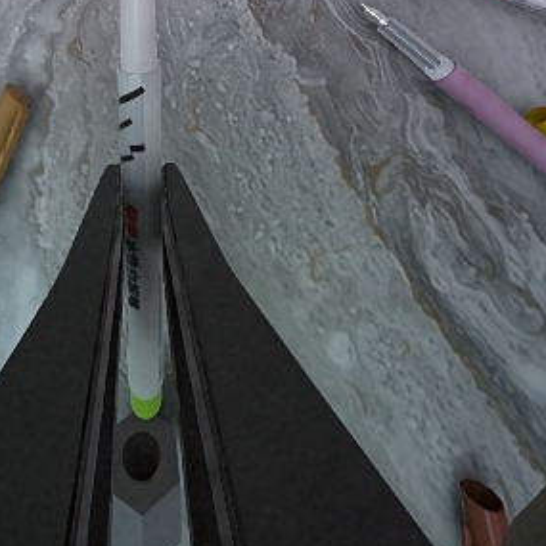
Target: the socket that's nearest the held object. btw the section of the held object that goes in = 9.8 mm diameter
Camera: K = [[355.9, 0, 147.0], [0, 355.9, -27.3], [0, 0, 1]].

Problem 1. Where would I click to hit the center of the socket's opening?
(141, 455)

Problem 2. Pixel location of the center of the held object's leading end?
(146, 398)

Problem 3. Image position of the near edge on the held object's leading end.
(146, 419)

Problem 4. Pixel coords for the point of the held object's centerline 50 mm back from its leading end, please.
(142, 246)

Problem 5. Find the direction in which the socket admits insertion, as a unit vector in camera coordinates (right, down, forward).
[0.01, 1.00, -0.04]

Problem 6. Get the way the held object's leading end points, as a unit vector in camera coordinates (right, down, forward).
[0.02, 0.99, 0.17]

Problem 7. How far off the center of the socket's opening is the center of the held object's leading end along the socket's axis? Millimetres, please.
18.3 mm

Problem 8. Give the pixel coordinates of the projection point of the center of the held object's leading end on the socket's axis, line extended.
(140, 388)

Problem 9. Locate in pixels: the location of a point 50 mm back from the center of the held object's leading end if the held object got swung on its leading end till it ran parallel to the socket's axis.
(143, 215)

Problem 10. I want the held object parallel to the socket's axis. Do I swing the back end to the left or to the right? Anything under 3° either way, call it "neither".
neither

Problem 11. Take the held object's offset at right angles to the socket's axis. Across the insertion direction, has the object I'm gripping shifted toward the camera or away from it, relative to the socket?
It has shifted toward the camera.

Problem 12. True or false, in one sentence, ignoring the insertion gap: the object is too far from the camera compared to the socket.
False, it is not too far from the camera.

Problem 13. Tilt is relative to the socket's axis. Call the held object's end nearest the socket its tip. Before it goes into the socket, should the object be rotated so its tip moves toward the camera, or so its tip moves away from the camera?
It should be rotated so its tip moves toward the camera.

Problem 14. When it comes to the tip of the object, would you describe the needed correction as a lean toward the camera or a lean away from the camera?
Toward
